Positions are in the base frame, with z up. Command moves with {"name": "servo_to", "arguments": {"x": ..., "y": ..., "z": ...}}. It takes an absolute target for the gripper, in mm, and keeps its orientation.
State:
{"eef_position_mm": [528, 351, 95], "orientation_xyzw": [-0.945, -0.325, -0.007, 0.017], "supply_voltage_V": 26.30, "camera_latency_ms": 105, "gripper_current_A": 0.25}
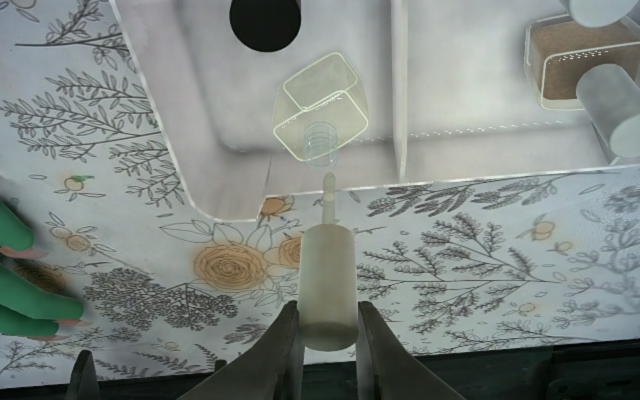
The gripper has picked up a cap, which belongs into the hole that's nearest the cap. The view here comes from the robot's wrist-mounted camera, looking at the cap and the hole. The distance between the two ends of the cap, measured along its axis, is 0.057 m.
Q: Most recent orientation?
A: [-0.945, -0.325, -0.007, 0.017]
